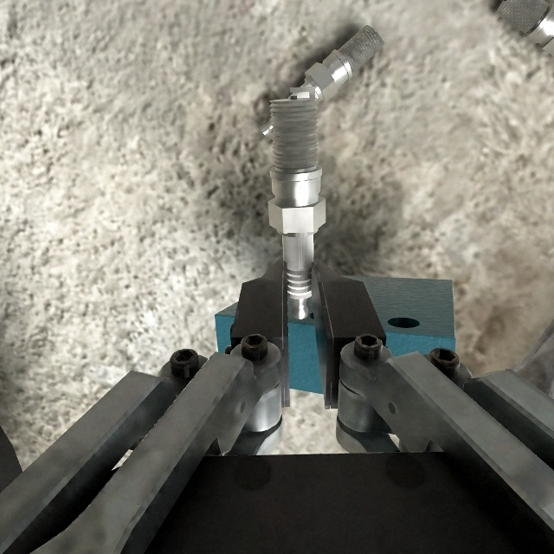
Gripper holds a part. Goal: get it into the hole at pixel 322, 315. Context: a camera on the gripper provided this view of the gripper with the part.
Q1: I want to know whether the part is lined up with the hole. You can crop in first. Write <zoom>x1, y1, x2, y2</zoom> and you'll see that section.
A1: <zoom>210, 210, 360, 360</zoom>
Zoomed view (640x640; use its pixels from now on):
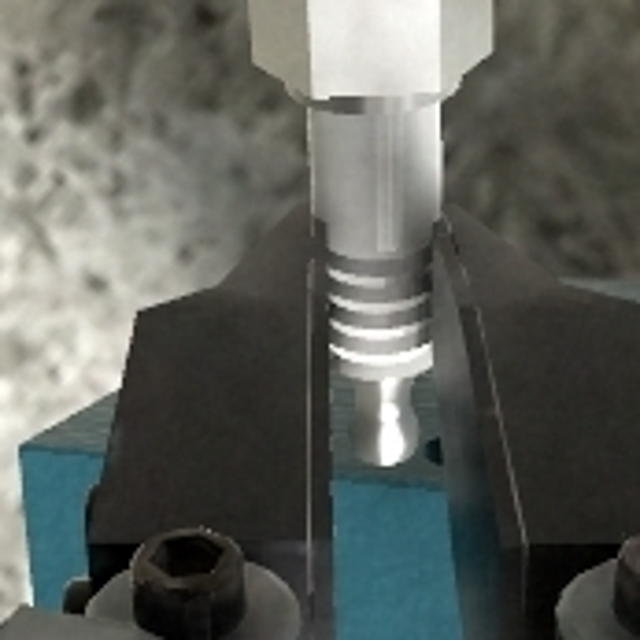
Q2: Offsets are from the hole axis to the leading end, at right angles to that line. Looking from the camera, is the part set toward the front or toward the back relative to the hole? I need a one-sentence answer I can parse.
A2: It is set toward the front.
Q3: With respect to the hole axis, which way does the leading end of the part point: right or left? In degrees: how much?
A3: Left, 1°
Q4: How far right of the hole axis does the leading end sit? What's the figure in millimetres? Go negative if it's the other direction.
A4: -9
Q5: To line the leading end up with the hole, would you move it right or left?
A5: Right
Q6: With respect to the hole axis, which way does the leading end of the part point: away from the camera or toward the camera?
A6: Away
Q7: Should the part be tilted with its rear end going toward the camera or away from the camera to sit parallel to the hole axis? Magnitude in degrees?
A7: Away, 15°
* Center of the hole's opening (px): [481, 449]
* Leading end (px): [384, 446]
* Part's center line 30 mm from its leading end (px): [374, 129]
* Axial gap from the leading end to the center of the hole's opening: 3 mm
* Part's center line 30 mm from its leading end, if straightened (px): [369, 105]
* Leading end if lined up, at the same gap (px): [480, 416]
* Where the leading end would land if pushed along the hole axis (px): [385, 481]
